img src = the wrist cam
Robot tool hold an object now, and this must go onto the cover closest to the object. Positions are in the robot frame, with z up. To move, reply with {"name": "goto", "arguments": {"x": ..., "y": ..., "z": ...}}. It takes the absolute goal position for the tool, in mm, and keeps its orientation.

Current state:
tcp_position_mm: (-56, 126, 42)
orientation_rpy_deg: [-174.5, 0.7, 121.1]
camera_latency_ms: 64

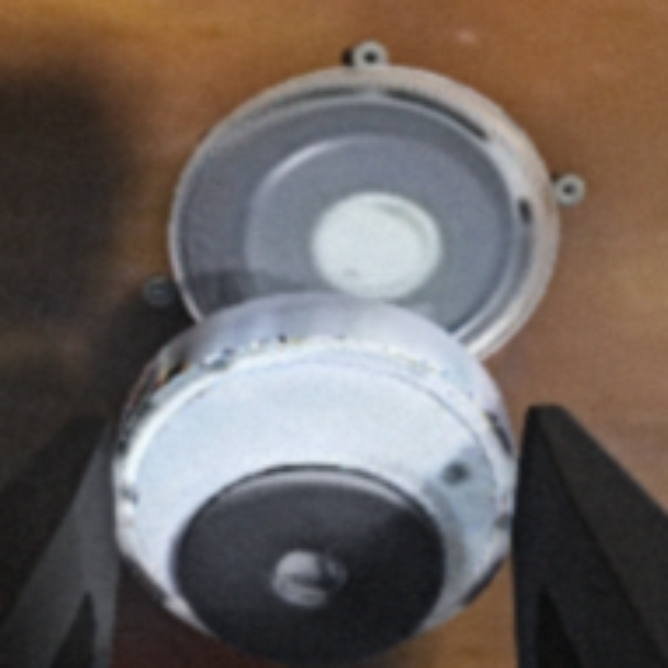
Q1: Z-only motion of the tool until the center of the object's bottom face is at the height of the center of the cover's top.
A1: {"name": "goto", "arguments": {"x": -56, "y": 126, "z": 9}}
